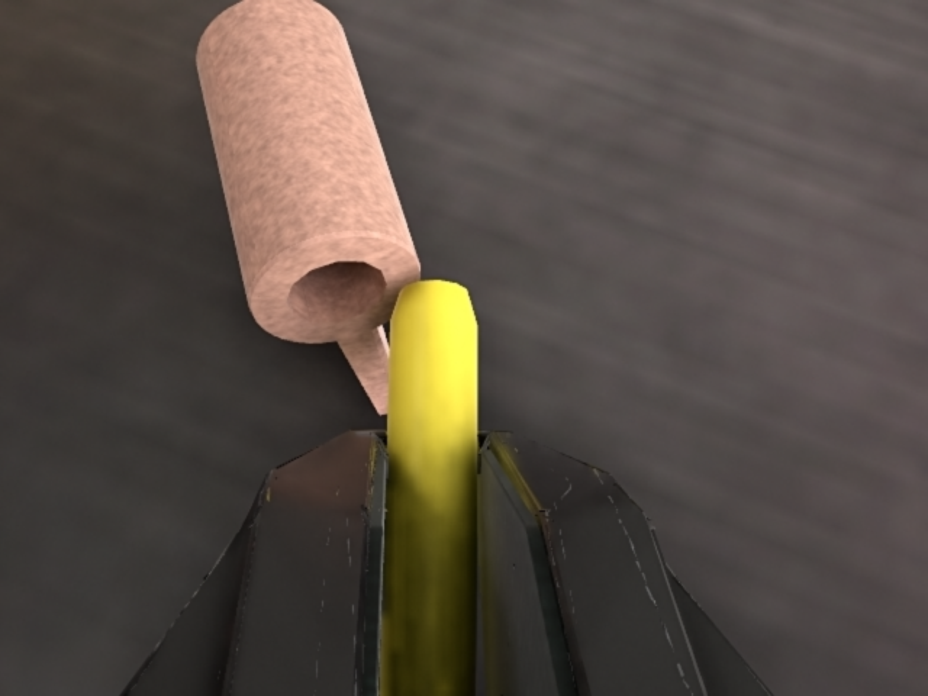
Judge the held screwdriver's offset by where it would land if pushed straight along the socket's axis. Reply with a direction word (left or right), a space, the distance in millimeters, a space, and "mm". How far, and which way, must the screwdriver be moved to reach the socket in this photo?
left 9 mm
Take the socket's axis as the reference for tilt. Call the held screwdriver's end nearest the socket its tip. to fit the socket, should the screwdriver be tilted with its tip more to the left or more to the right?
left
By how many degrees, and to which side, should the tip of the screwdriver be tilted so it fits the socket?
17° to the left
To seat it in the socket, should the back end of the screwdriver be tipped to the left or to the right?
right
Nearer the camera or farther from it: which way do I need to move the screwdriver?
Nearer the camera.
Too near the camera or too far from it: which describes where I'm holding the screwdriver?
Too far from it.
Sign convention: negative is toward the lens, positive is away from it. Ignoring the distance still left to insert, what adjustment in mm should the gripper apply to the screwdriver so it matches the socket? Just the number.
-3
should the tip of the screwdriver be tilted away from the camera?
yes
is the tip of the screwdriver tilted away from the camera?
no
